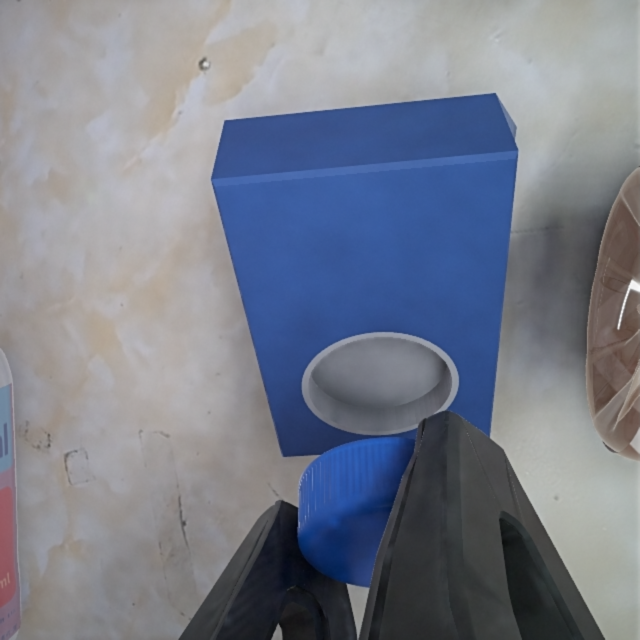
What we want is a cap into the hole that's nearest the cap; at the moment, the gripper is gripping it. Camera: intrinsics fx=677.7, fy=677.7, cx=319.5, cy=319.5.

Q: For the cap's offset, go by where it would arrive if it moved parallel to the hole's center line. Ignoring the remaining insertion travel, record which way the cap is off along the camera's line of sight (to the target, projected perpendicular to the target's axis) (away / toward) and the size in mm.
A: Toward, 11.2 mm
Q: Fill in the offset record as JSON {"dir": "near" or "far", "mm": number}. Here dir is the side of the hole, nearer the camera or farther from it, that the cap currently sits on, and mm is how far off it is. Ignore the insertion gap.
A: {"dir": "near", "mm": 11.2}
